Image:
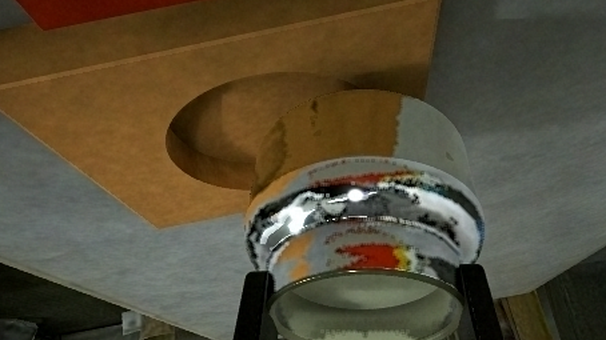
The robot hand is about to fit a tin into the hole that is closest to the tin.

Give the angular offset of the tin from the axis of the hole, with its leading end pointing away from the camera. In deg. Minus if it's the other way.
15
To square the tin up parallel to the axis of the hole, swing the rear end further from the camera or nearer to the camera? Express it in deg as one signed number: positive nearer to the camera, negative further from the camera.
-15
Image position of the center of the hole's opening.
(277, 143)
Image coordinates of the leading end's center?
(359, 166)
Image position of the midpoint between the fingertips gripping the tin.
(363, 274)
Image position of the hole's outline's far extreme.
(292, 187)
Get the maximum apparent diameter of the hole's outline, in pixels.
217 px
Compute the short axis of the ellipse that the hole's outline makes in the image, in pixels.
116 px
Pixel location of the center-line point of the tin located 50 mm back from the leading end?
(363, 283)
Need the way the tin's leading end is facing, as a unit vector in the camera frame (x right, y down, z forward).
[0.02, -0.80, 0.60]
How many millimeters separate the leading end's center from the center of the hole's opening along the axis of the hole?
16.8 mm
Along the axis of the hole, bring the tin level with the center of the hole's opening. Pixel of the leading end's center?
(351, 129)
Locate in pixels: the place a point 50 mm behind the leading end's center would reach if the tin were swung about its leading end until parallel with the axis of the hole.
(388, 294)
